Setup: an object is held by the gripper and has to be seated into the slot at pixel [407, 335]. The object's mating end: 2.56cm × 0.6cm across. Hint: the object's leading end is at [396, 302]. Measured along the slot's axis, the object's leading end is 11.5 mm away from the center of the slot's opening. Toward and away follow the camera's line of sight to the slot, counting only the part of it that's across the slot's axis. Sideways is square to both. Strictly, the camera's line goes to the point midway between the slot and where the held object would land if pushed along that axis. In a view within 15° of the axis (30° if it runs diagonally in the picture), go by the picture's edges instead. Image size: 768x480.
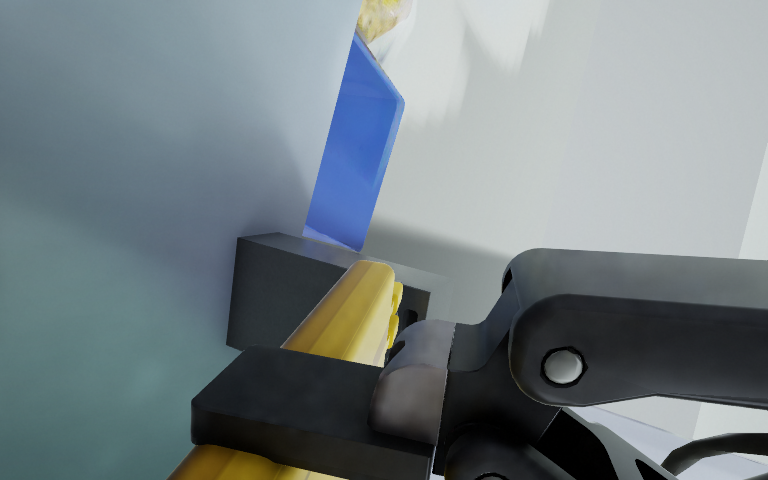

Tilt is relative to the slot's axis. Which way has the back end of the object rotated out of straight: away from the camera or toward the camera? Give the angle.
Toward the camera, 10°
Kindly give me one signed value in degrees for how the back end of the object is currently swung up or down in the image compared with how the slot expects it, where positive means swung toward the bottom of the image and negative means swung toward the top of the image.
+14°
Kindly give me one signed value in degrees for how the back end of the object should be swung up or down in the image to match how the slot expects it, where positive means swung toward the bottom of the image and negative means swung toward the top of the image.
-14°
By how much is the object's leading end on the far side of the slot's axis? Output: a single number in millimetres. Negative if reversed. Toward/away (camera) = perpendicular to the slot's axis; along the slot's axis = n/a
-10.4
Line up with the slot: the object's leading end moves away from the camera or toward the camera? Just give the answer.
Away
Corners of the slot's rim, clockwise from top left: [404, 307], [418, 312], [409, 362], [395, 358]
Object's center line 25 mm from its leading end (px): [388, 321]
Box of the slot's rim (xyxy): [395, 307, 418, 362]
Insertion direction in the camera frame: [0.44, -0.09, 0.90]
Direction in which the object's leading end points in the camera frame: [0.17, -0.21, 0.96]
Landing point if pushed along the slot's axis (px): [406, 297]
